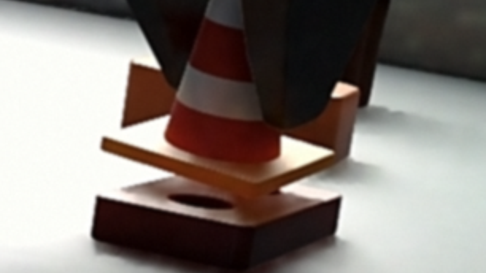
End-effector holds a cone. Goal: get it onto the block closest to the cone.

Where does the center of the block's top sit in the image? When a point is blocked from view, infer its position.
[227, 193]

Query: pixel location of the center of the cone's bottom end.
[220, 159]

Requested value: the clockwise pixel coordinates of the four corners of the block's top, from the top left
[90, 194], [206, 165], [345, 193], [252, 228]

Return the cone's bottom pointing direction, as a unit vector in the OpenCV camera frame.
[-0.21, 0.95, 0.24]

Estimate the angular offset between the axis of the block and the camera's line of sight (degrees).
80°

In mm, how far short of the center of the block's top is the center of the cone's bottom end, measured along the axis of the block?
5 mm

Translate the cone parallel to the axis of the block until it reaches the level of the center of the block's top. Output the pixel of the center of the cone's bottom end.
[216, 186]

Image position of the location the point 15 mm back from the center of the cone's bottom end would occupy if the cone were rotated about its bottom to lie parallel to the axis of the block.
[234, 68]

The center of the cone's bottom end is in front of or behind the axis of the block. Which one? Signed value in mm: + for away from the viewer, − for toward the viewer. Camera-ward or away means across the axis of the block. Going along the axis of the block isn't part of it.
5

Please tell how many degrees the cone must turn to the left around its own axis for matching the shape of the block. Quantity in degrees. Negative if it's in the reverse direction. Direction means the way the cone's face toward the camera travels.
-6

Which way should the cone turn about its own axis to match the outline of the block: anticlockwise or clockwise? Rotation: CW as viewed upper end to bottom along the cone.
anticlockwise

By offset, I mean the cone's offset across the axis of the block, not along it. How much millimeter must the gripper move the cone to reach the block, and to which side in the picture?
2 mm to the right

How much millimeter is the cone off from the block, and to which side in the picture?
2 mm to the left

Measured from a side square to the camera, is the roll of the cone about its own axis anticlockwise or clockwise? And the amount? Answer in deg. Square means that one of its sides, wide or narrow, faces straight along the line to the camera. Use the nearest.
clockwise, 27°

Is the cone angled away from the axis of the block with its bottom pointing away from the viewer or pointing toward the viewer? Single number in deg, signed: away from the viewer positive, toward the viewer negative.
8

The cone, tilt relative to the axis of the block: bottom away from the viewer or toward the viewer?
away

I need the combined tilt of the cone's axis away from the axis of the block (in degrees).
8°
